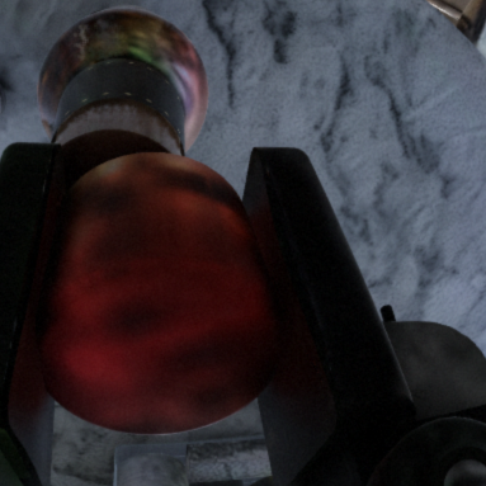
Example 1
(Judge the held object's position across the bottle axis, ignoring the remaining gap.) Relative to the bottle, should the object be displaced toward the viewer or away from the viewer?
Toward the viewer

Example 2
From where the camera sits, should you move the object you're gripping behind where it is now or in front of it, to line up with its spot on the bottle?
In front

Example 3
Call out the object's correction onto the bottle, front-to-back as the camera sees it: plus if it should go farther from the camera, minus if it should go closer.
-4 mm

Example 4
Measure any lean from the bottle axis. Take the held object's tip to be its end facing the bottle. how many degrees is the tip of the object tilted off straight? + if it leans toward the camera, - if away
+6.1°

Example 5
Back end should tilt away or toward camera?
toward

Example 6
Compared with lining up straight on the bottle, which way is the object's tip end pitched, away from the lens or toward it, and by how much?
Toward the lens, 6.1°

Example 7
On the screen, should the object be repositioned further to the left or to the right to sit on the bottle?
It should be repositioned further to the left.

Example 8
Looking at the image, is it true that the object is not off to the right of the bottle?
No
